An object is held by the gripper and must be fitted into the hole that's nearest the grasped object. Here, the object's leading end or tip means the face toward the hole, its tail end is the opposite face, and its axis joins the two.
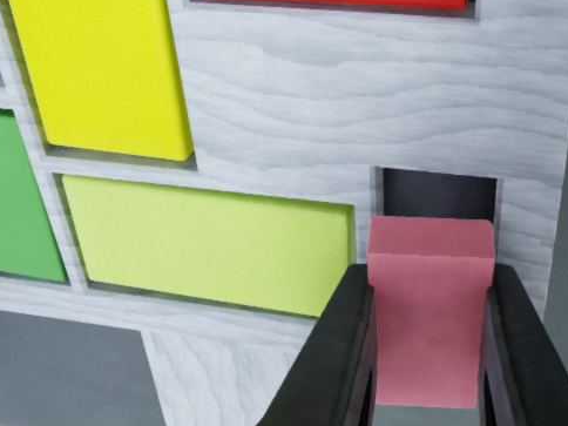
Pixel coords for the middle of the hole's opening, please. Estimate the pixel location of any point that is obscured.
(432, 273)
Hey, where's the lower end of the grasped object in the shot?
(428, 299)
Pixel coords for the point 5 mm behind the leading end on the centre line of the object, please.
(427, 326)
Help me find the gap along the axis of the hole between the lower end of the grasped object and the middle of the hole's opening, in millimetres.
6 mm
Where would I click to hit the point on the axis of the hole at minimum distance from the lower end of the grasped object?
(428, 300)
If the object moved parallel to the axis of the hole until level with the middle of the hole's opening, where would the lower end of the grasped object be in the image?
(431, 273)
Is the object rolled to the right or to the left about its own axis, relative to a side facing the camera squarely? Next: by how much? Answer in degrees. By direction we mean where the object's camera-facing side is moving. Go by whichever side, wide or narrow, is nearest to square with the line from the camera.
Right, 1°
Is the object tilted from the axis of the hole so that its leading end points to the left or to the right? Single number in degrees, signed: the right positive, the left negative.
-7
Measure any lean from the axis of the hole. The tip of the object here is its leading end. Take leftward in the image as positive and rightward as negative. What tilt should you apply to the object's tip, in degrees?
-7°
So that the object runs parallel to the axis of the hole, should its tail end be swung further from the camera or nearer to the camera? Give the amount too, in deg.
Nearer, 6°
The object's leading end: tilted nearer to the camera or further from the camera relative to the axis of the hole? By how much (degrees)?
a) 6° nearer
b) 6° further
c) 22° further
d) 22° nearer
a
